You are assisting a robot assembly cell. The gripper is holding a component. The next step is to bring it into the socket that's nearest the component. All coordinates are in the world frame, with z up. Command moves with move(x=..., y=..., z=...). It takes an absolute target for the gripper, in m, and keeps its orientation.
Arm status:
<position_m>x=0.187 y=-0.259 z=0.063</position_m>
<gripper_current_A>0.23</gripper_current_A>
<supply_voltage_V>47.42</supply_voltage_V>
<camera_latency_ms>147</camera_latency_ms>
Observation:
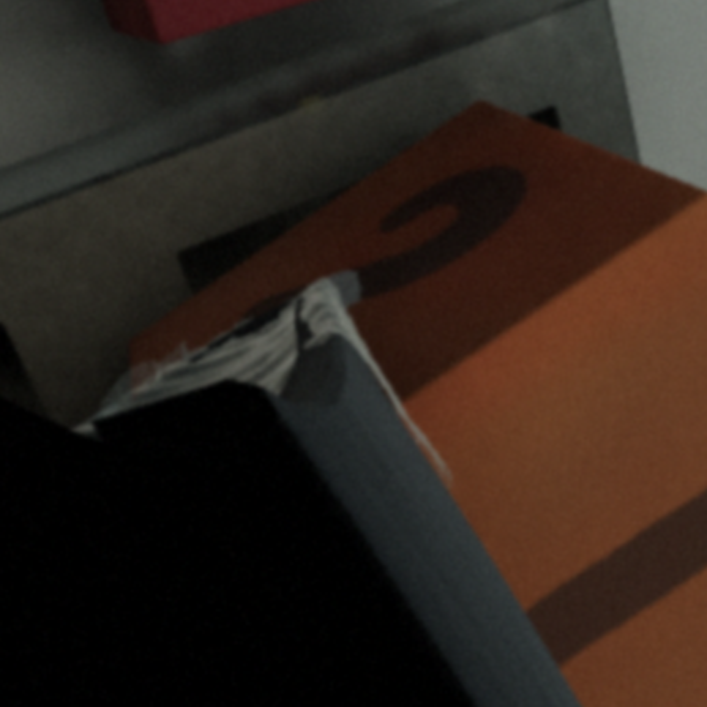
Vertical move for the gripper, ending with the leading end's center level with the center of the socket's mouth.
move(x=0.187, y=-0.259, z=0.057)
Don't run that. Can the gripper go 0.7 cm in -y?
move(x=0.187, y=-0.266, z=0.063)
